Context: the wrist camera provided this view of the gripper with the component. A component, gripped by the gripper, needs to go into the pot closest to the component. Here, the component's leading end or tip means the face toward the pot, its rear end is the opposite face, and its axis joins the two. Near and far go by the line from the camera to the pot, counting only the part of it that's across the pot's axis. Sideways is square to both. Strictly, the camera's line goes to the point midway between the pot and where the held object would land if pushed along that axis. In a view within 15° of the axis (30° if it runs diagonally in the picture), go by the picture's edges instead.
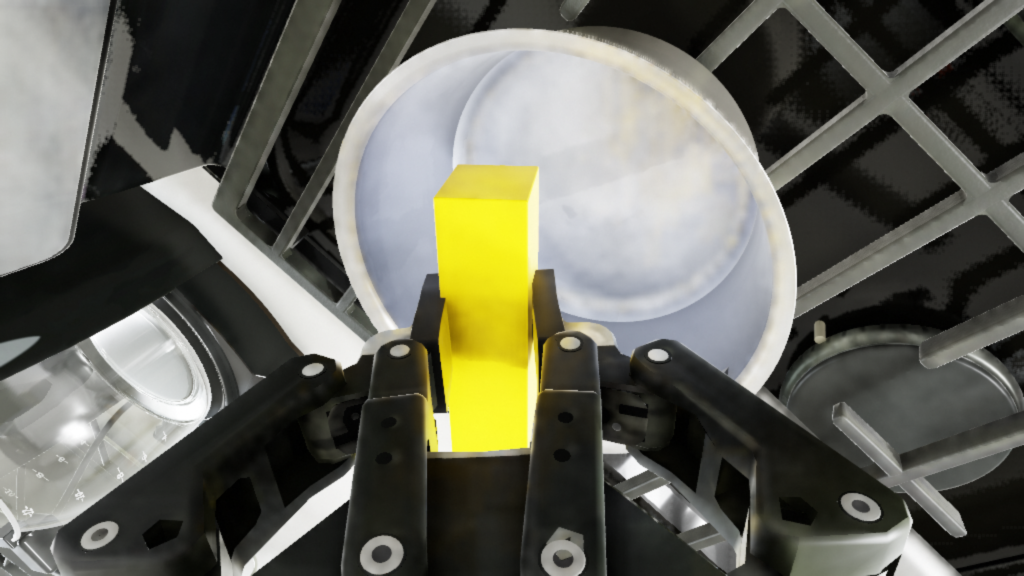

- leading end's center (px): (500, 292)
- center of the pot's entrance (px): (537, 281)
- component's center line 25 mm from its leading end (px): (487, 335)
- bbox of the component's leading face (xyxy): [457, 163, 539, 400]
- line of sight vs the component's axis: 29.6°
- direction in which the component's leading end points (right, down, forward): [0.13, -0.46, 0.88]
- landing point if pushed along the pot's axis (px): (517, 269)
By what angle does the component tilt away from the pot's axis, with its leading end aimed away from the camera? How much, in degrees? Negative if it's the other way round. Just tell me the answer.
13.1
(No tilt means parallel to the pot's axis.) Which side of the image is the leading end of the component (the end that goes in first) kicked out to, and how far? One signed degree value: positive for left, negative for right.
9.5°
